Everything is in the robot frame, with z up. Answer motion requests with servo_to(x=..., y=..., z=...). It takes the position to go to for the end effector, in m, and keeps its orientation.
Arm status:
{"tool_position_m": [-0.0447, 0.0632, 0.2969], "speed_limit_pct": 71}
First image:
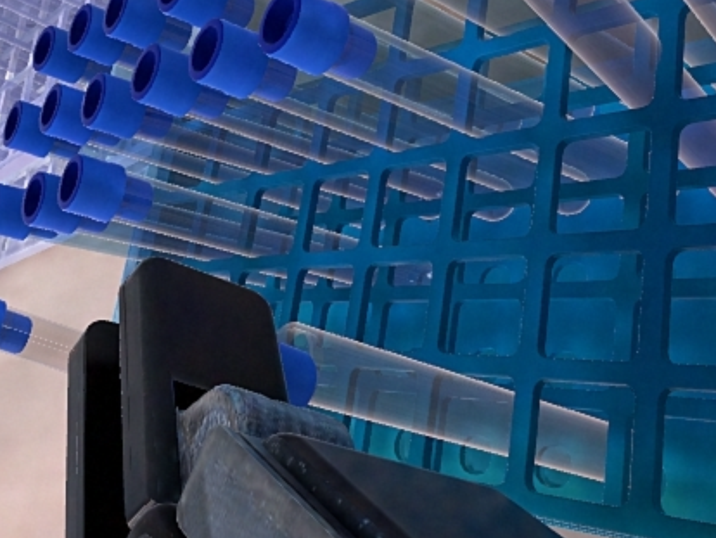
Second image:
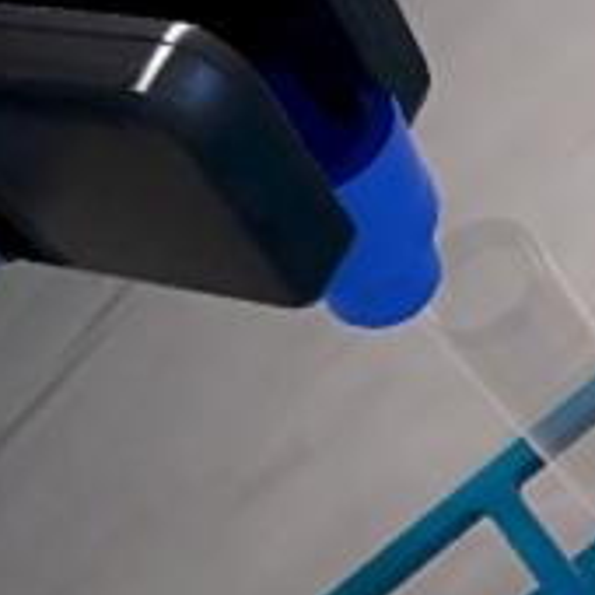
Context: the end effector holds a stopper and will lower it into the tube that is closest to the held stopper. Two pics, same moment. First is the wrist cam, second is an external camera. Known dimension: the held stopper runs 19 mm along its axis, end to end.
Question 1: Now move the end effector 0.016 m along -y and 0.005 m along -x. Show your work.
Now at [-0.0447, 0.0632, 0.2969]
Move by [-0.0050, -0.0160, 0.0000]
x: -0.0447 - 0.0050 = -0.0497
y: 0.0632 - 0.0160 = 0.0472
z: 0.2969 + 0.0000 = 0.2969
=> servo_to(x=-0.0497, y=0.0472, z=0.2969)

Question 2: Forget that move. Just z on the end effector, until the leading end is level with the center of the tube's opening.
servo_to(x=-0.0447, y=0.0632, z=0.2952)
